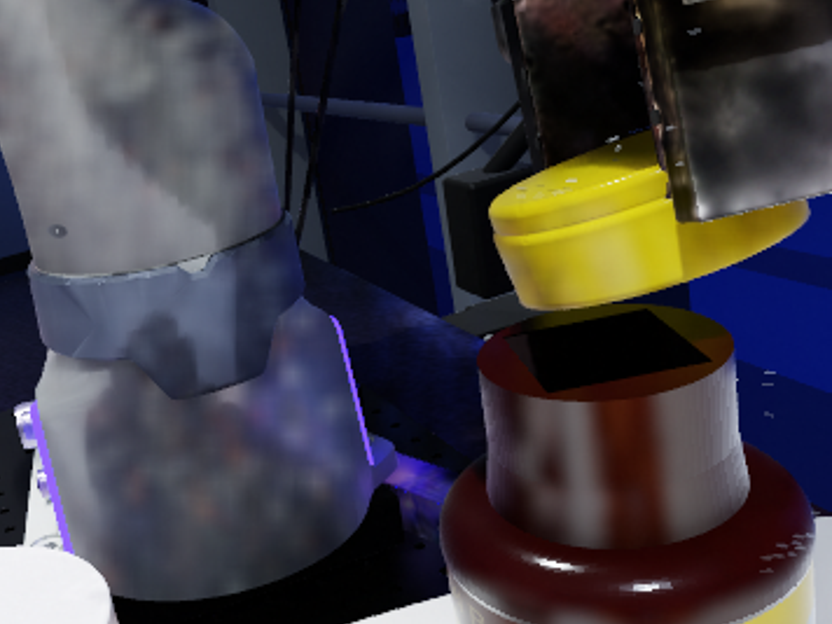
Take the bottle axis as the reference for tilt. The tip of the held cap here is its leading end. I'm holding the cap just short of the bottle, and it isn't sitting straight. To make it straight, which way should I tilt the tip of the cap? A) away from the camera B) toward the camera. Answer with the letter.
A
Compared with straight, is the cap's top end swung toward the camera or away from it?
The top end is swung away from the camera.
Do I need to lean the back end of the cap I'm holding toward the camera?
Yes.
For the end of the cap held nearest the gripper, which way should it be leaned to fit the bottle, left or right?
right
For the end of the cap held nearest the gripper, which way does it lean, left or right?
left
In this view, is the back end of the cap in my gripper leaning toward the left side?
Yes
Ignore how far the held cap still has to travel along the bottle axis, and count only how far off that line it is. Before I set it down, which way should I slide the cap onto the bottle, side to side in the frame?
Left
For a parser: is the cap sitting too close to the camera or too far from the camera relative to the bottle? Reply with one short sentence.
It is too far from the camera.
